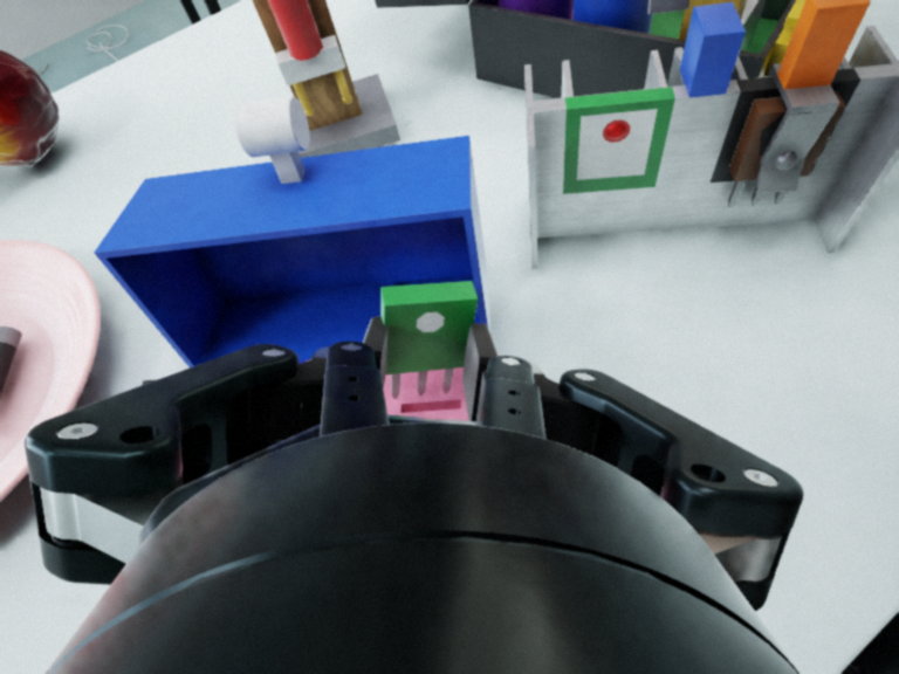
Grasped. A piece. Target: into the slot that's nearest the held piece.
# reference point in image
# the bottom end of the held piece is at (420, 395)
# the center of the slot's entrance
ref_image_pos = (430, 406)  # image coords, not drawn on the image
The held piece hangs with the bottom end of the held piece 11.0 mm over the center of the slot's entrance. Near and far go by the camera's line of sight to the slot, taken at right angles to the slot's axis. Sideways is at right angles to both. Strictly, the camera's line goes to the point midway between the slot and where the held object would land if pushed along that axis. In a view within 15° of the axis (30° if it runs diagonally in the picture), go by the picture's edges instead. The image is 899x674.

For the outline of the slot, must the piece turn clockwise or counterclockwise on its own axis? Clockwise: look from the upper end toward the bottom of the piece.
Clockwise

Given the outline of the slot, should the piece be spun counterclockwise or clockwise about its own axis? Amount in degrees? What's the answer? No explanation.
11.4° clockwise

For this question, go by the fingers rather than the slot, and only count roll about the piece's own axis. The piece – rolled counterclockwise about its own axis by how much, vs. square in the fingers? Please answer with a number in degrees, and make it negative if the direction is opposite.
12.6

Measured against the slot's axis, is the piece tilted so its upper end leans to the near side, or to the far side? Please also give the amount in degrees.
5.4° to the far side

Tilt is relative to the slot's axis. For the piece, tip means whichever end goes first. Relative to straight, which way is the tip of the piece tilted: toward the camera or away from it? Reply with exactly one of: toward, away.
toward

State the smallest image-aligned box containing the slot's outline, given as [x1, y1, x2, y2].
[401, 399, 461, 412]

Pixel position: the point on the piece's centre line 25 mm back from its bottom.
(424, 352)

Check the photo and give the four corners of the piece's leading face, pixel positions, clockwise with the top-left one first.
(392, 396), (447, 390), (448, 394), (393, 400)

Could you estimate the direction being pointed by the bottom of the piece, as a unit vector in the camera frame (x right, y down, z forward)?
[-0.09, 0.68, 0.72]

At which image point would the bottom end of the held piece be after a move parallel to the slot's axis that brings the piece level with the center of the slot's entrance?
(425, 406)
